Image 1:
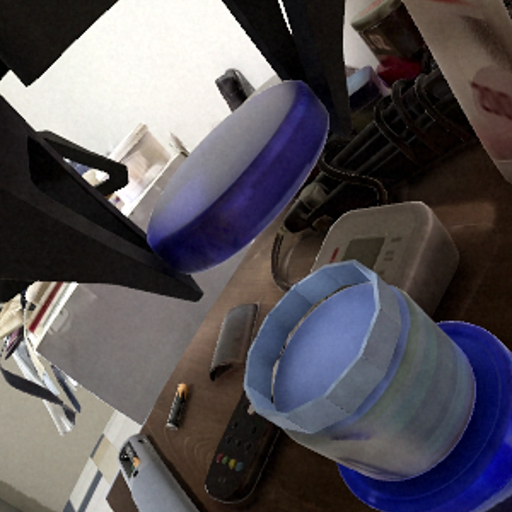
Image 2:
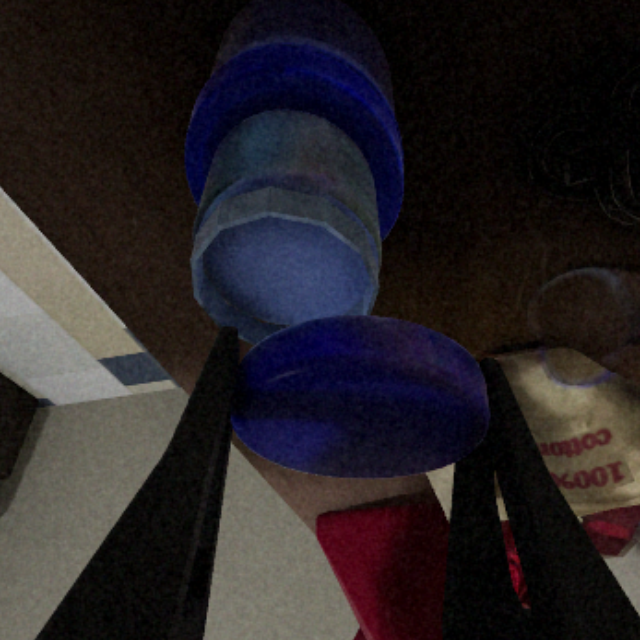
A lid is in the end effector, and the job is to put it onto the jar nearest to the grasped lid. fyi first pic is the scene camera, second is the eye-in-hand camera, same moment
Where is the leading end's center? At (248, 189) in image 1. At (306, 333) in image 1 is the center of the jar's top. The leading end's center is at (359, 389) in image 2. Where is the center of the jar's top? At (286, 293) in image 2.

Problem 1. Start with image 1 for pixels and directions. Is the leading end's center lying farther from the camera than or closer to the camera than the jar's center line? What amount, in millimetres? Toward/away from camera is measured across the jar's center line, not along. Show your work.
Image 1: leading end at (248, 189), jar at (306, 333)
Image 2: leading end at (359, 389), jar at (286, 293)
Let g be the gap along the axis, d the offset away from image 1's camera, and s the offset downward in image 1
s ≈ -19.2 mm
In image 1 it looks 36.2 mm out along the axis: 0.85 g + 0.52 d + 0.04 s = 36.2
In image 2 it looks 20.4 mm out along the axis: 0.7 g - 0.72 d = 20.4
Solving: g = 38.1 mm, d = 8.7 mm
Answer: Farther, 8.7 mm
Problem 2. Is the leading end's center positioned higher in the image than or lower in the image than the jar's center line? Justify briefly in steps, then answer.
Leading end at (248, 189), jar at (306, 333)
Gap along the axis ≈ 38.1 mm
Pushed straight on, it lands at (336, 274)
Its miss has a component of 64.3 px up in the image
Scale that way ≈ 3.35 px/mm
Offset = 64.3 / 3.35 = 19.2 mm
Answer: Higher
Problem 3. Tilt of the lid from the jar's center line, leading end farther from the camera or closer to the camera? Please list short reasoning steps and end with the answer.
Leading end at (248, 189)
10 mm back along its center line: (223, 164)
If it were straight, that would be at (223, 163)
The difference has a component of 0.5 px closer to the camera
At about 0.8 px/mm, that's 0.5 / 0.8 = 0.6 mm
Its tail end leans asin(0.6 / 10) = 3° that way, so its leading end points farther from the camera
Answer: Farther
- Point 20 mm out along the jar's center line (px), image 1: (256, 292)
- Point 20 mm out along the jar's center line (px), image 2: (282, 346)
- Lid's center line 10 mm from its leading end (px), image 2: (359, 425)
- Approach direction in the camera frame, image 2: [-0.04, -0.85, 0.52]
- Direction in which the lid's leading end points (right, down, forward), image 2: [-0.02, -0.88, 0.47]
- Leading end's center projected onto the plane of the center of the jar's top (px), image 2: (356, 280)
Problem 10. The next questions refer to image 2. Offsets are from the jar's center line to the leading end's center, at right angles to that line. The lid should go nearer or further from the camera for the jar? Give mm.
Further, 6.7 mm.
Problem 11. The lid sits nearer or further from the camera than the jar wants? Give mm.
Nearer, 6.7 mm.
